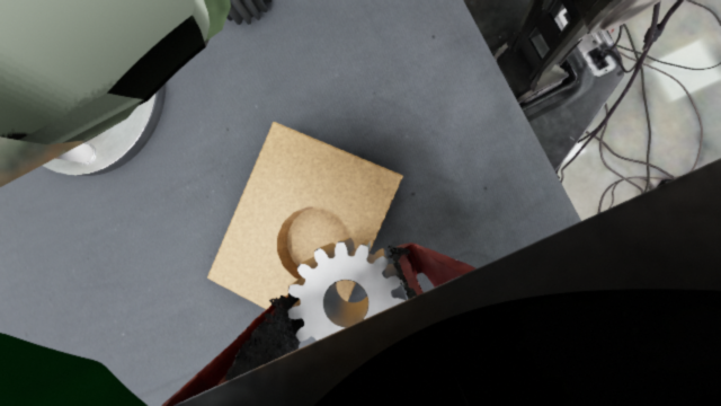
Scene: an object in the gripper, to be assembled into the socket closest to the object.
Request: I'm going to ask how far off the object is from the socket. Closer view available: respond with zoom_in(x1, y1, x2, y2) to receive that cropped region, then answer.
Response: zoom_in(260, 120, 520, 380)
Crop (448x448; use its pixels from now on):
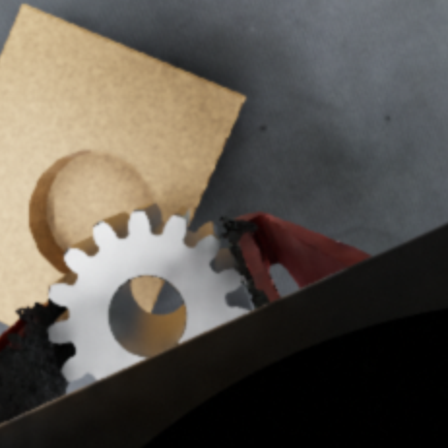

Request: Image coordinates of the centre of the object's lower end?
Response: (160, 284)

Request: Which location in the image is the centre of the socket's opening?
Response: (90, 215)

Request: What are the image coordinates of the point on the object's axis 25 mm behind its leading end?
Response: (147, 315)

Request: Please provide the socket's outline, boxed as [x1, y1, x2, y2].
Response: [29, 149, 155, 280]

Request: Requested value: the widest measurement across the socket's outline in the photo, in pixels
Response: 131 px

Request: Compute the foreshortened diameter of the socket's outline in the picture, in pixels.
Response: 126 px

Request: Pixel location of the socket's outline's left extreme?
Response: (28, 214)

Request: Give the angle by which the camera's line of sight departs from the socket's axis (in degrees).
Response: 20 degrees

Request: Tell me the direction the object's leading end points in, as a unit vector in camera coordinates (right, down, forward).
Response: [0.07, 0.09, 0.99]

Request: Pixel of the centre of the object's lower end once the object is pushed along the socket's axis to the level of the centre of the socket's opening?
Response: (174, 254)

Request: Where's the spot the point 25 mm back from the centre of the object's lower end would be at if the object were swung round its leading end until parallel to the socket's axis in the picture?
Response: (142, 323)

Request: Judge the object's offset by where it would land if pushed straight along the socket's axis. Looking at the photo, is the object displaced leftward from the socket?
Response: No

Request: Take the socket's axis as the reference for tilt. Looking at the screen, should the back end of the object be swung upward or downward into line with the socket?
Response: downward

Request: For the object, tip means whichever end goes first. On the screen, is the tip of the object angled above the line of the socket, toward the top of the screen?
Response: No

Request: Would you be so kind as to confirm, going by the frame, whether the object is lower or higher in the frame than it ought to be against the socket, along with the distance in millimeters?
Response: Lower, 13 mm

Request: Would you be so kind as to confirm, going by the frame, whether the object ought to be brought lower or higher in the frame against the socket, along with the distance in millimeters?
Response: Higher, 13 mm

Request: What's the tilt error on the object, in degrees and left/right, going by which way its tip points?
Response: 2° left

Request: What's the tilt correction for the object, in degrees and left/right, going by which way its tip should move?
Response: 2° right
